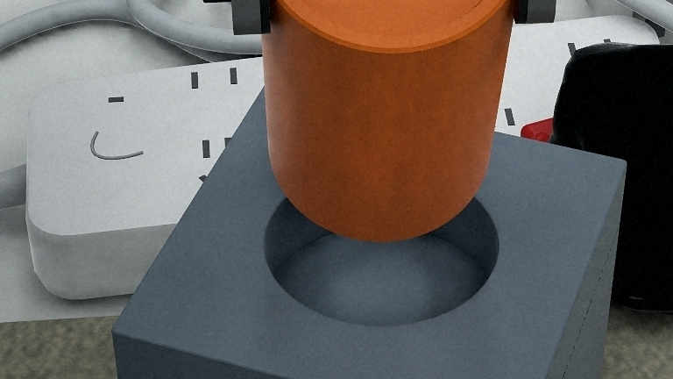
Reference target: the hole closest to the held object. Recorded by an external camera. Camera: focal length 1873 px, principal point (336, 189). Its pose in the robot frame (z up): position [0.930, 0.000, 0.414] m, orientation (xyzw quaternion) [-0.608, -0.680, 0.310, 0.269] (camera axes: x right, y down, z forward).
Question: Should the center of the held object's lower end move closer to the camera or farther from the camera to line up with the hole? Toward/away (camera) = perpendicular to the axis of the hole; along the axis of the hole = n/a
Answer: closer

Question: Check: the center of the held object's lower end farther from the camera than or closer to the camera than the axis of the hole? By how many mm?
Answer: farther, 4.7 mm

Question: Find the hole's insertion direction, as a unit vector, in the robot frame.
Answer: [0.00, 0.00, -1.00]

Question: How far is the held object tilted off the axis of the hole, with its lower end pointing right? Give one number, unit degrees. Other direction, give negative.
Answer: -1

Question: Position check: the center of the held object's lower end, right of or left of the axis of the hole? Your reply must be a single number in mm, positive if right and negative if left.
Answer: -0.6

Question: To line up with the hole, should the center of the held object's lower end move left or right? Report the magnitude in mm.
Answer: right, 0.6 mm

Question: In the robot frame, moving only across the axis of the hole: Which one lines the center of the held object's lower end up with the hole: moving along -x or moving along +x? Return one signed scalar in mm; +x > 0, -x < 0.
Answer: 4.7

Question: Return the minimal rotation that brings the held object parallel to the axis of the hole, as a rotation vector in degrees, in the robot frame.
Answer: [3, -22, 0]

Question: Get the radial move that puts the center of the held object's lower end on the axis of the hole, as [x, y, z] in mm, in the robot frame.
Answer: [4.7, 1.0, 0.0]

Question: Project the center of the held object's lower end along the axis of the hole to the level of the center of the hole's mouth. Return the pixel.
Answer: (378, 226)

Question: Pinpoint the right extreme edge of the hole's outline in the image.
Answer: (499, 241)

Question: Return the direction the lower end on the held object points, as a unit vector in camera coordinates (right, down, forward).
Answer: [0.00, 0.44, 0.90]

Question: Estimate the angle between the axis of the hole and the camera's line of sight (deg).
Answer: 47 deg

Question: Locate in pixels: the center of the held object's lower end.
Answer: (379, 142)

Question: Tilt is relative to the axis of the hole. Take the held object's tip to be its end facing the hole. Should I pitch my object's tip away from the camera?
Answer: No.

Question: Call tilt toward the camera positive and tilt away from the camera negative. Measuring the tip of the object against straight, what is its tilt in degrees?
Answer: -22°
